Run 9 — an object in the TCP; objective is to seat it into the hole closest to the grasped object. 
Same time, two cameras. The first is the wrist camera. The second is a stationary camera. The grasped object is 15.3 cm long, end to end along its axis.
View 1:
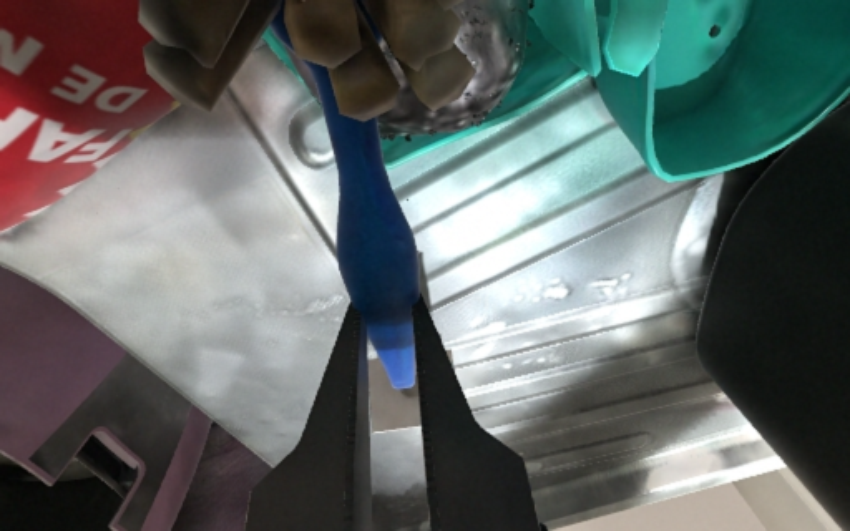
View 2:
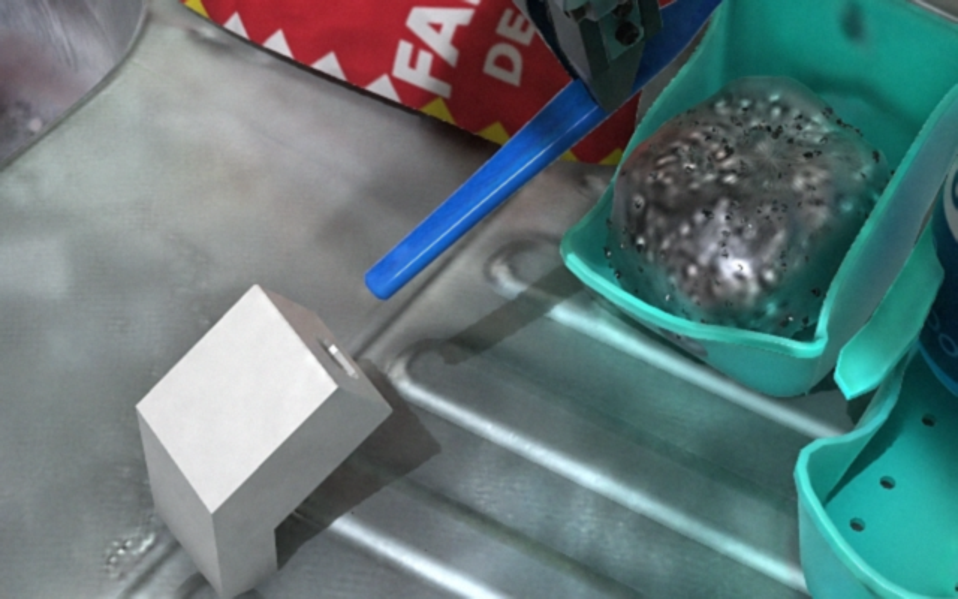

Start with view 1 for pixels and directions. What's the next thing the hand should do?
Tilt the object's rear end 6.7° down in the image, pivoting on its leading end. Move the object 5.2 mm right. Then push it straight in.
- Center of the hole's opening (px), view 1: x=417, y=381
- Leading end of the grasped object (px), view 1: x=403, y=381
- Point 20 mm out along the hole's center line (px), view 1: x=417, y=377
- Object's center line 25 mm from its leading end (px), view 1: x=399, y=365
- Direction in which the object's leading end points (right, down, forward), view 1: [0.00, 0.47, 0.88]
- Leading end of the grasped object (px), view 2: x=371, y=291
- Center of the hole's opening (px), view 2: x=335, y=355
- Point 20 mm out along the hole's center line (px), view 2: x=392, y=298
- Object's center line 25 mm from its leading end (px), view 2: x=447, y=223
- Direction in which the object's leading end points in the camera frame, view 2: [-0.75, 0.66, 0.03]
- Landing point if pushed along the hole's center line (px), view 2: x=322, y=340
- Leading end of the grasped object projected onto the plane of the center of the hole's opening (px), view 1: x=404, y=385
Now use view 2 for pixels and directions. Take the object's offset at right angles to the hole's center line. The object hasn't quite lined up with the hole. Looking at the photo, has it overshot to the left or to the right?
It has overshot to the left.
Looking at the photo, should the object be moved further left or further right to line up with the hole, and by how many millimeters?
Further right, 4.9 mm
